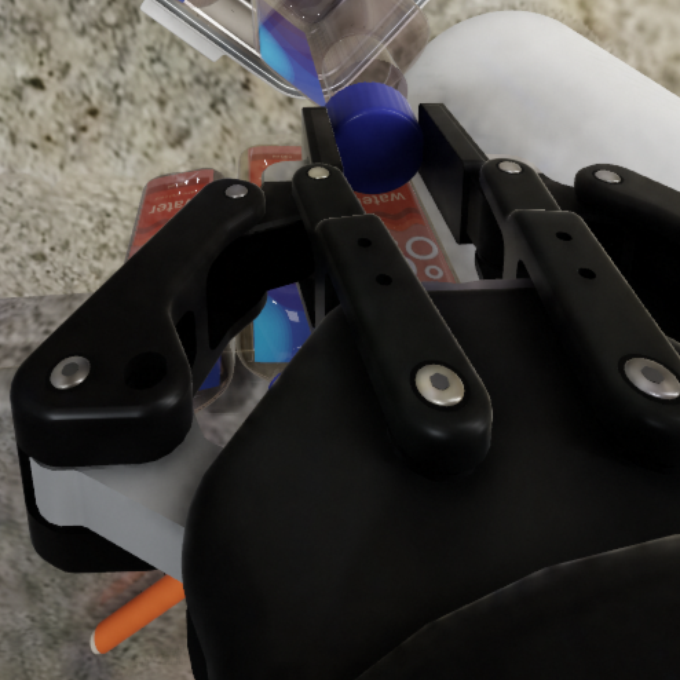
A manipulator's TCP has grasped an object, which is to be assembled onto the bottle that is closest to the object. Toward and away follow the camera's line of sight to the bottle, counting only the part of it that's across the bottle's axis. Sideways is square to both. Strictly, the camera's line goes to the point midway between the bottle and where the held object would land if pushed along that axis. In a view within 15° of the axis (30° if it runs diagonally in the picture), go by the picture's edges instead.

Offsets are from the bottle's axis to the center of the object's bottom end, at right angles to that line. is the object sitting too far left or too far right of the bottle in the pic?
too far left
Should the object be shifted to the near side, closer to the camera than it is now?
Yes
